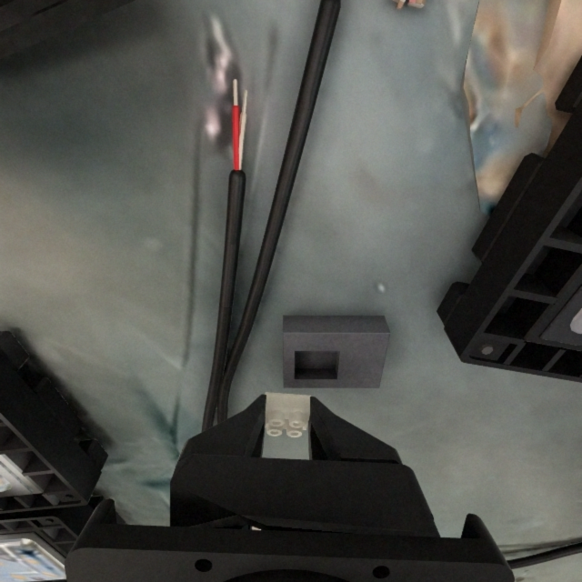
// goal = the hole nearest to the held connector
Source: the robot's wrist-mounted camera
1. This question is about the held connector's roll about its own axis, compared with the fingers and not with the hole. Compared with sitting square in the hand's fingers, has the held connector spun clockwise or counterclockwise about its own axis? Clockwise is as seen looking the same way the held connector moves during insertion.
clockwise
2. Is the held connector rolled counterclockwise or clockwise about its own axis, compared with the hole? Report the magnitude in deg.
clockwise, 7°
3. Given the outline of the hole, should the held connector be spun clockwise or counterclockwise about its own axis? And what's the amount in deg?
counterclockwise, 7°
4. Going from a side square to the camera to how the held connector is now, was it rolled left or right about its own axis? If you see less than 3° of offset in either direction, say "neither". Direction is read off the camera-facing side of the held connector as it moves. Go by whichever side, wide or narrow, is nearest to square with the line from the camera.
right
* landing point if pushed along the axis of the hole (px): (286, 376)
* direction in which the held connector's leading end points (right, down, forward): [0.01, -0.69, 0.73]
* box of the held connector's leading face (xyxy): [262, 390, 311, 413]
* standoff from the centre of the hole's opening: 18.8 mm
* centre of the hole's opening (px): (316, 365)
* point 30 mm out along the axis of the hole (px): (320, 409)
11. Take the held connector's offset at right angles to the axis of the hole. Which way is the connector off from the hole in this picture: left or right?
left
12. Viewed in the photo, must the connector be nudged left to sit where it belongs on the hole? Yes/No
No
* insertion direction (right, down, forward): [0.00, -0.55, 0.84]
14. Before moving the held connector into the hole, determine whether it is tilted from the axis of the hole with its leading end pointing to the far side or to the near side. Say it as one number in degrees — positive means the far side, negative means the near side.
-10
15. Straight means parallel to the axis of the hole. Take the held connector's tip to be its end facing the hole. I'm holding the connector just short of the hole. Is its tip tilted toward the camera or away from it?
Toward the camera.
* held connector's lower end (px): (286, 402)
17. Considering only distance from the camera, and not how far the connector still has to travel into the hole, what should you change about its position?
Move it closer to the camera
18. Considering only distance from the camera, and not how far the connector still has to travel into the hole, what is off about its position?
It is too far from the camera
